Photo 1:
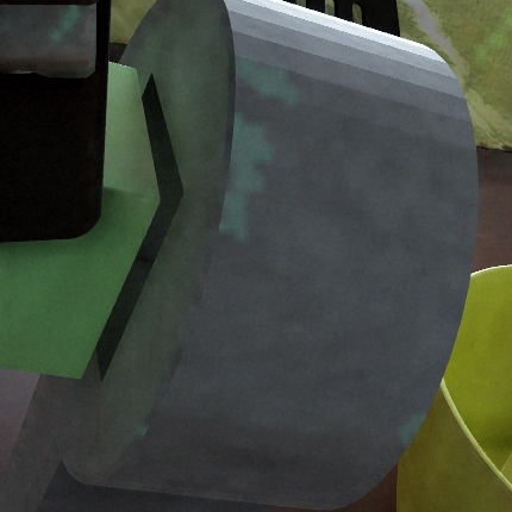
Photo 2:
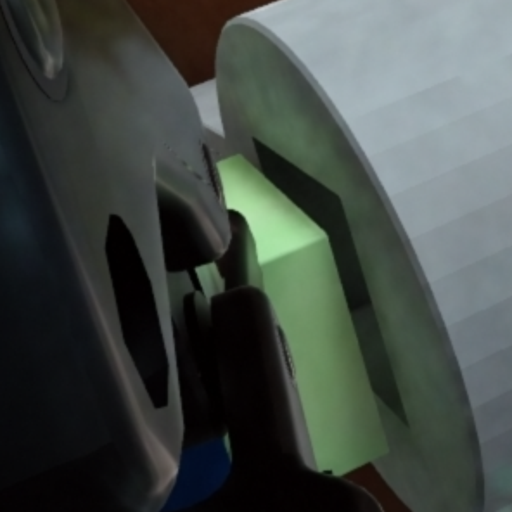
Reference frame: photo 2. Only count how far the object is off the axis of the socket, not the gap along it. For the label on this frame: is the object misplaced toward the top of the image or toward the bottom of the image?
Bottom
